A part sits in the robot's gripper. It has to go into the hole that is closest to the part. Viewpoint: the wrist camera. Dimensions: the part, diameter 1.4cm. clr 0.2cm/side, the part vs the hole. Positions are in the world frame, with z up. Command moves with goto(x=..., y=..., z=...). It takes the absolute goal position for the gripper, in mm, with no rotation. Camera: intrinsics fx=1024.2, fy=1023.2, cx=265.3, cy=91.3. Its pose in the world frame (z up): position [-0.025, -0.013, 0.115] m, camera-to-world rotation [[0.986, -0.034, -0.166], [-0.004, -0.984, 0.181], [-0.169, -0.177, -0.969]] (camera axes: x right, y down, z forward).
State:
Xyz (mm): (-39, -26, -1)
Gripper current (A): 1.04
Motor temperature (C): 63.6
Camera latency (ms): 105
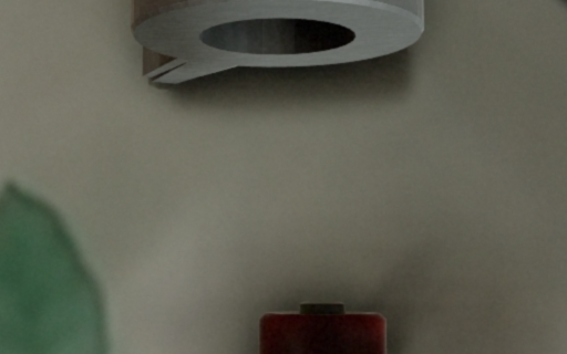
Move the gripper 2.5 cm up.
goto(x=-39, y=-26, z=24)

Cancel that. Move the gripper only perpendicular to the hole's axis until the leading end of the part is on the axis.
goto(x=-44, y=-26, z=1)
